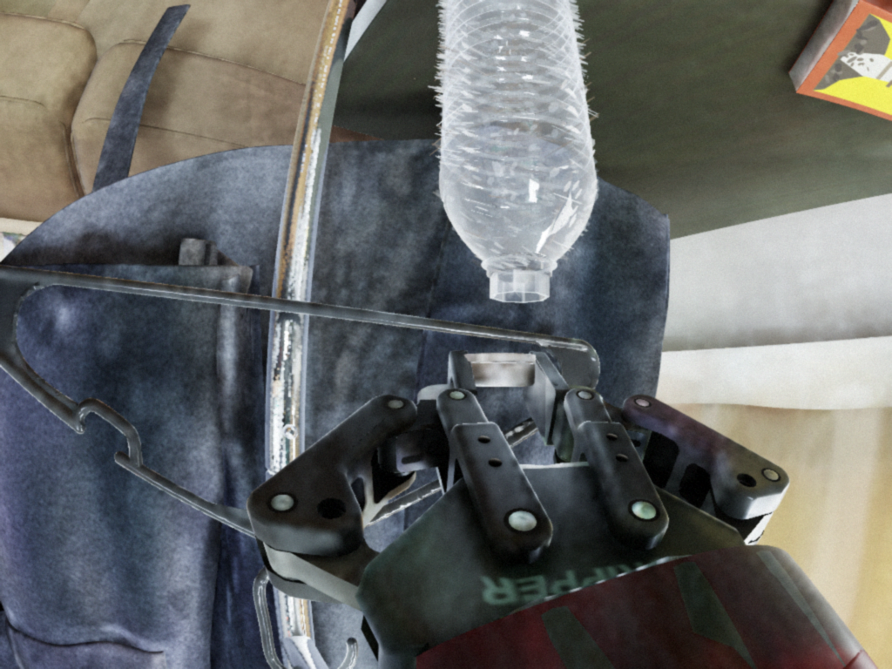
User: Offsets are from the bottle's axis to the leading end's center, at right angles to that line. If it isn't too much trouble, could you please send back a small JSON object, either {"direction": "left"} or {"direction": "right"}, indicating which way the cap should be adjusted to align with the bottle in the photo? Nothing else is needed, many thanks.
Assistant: {"direction": "right"}
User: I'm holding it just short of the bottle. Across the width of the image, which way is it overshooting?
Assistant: To the left.
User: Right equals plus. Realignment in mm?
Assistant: 7.5 mm
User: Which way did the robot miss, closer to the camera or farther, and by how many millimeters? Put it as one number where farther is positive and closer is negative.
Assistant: +5.0 mm
